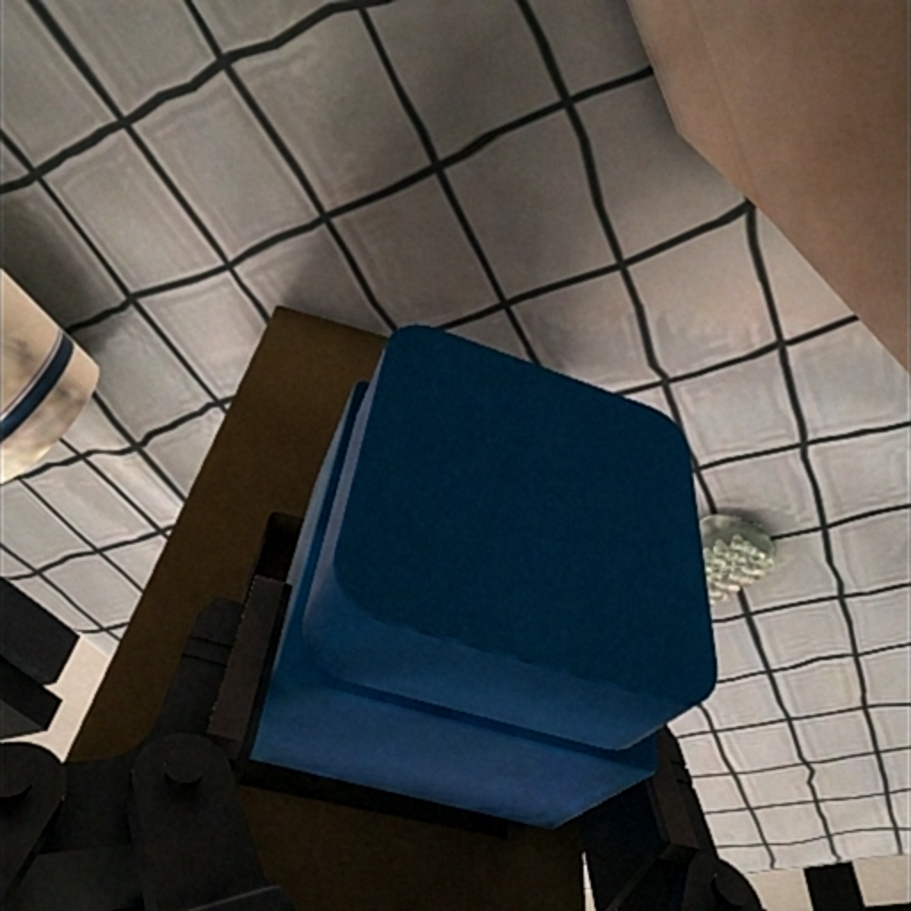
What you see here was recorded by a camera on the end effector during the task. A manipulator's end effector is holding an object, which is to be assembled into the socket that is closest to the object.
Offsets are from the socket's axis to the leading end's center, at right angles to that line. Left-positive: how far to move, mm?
7 mm

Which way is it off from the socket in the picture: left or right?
Right

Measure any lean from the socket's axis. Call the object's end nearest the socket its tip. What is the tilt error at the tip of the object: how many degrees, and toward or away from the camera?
5° away from the camera

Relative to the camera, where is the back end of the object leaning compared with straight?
Toward the camera

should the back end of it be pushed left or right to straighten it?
left

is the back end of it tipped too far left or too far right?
right

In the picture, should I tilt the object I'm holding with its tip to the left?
No

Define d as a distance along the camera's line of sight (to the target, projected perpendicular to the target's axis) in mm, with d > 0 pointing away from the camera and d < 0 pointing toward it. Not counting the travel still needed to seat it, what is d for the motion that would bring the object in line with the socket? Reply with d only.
1

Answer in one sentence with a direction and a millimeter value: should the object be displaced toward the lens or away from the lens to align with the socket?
It should be displaced 1 mm away from the lens.

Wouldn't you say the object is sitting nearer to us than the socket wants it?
Yes
